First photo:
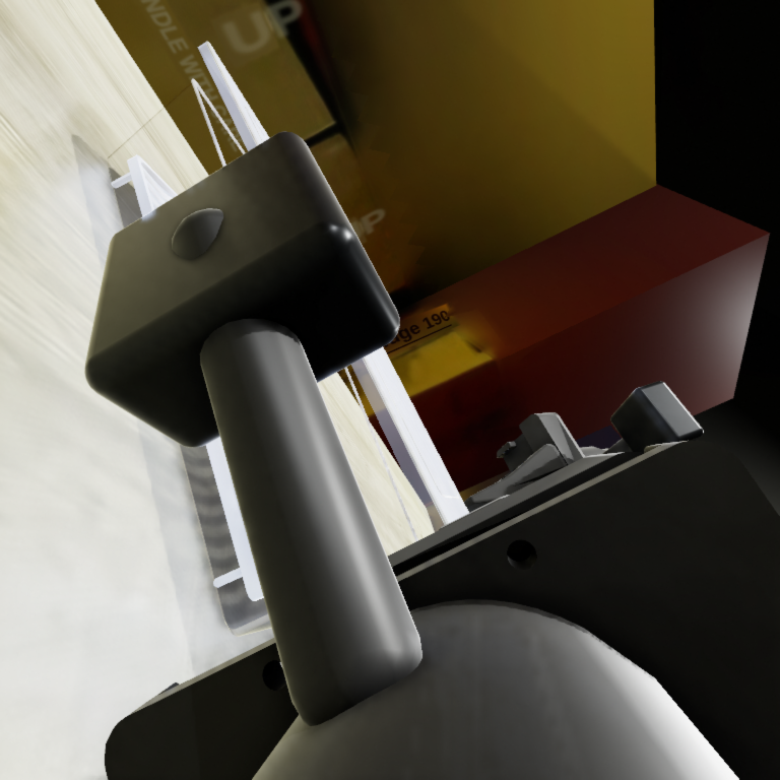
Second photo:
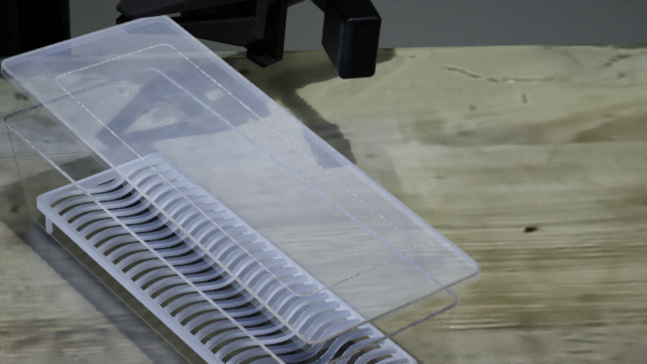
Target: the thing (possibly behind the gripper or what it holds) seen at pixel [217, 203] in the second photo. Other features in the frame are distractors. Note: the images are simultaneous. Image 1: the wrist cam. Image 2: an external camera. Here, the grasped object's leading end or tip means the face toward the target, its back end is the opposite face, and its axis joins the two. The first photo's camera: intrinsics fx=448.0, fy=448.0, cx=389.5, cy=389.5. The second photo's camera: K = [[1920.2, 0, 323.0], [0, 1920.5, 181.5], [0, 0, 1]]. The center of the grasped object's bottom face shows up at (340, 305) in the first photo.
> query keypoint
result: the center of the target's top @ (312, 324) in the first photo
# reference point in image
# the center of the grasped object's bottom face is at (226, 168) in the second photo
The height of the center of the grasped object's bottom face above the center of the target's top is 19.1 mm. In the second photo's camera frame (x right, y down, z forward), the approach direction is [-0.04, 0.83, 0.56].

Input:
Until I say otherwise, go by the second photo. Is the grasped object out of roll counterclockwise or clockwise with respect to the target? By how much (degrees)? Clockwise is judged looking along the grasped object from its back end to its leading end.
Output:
0°

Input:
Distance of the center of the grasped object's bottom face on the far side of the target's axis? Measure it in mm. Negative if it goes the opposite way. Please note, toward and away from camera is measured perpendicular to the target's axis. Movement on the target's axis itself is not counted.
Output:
+5

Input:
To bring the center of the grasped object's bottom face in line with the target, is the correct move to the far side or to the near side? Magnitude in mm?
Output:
Near side, 5 mm

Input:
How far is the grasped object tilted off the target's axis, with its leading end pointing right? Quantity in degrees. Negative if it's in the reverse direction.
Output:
-3

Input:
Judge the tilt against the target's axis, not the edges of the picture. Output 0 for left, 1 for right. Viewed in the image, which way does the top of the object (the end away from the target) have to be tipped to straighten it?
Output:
0

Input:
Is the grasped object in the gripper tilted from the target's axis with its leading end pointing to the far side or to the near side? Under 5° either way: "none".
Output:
none

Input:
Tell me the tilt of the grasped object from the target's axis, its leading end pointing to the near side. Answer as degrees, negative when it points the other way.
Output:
-1

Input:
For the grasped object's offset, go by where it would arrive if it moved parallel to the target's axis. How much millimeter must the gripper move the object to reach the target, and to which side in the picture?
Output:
4 mm to the left

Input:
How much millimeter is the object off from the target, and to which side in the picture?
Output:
4 mm to the right
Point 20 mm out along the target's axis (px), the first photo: (344, 307)
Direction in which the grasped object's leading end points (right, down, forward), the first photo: [-0.87, 0.48, 0.09]
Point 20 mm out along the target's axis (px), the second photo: (218, 172)
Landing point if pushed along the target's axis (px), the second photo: (226, 198)
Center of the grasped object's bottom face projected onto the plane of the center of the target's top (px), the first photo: (308, 321)
